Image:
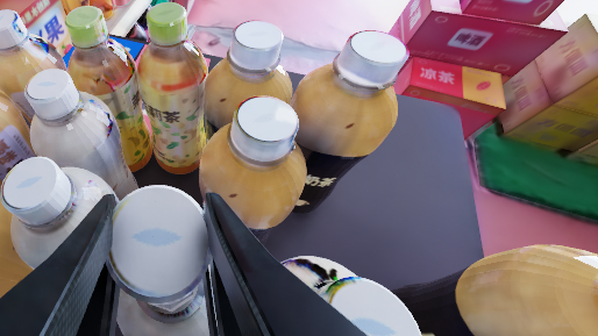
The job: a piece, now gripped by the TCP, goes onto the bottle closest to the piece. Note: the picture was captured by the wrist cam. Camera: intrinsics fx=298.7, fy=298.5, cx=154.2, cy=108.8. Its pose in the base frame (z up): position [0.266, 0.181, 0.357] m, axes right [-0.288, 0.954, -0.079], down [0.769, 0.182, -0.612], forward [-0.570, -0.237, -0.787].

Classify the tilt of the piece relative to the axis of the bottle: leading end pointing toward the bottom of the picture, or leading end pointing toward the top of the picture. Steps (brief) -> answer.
Leading end at [160, 248]
10 mm back along its center line: [158, 242]
If it were straight, that would be at [158, 240]
The difference has a component of 2.6 px toward the bottom of the picture
At about 3.55 px/mm, that's 2.6 / 3.55 = 0.7 mm
Its top leans asin(0.7 / 10) = 4° that way, so its leading end points toward the top of the picture
Answer: up

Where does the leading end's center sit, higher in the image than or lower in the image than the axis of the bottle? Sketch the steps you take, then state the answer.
Leading end at [160, 248], bottle at [166, 270]
Gap along the axis ≈ 30.5 mm
Pushed straight on, it lands at [165, 266]
Its miss has a component of 4.0 px toward the top of the picture
Scale that way ≈ 2.76 px/mm
Offset = 4.0 / 2.76 = 1.4 mm
Answer: higher

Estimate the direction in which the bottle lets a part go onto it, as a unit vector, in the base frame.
[0.00, 0.00, -1.00]

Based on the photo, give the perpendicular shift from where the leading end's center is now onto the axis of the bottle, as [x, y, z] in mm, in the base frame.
[1.2, 1.0, 0.0]

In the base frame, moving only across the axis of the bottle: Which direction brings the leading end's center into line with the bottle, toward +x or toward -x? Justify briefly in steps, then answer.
Move to the right ≈ 0.6 mm, along [-0.29, 0.96, 0.00]
Move toward the bottom of the picture ≈ 1.5 mm, along [0.96, 0.29, 0.00]
x: 0.6 × -0.29 + 1.5 × 0.96 = 1.3 mm
Answer: +x

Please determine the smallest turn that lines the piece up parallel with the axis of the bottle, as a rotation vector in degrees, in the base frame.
[2, -4, 0]
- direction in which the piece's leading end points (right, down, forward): [0.07, 0.55, 0.83]
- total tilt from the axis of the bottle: 4 degrees
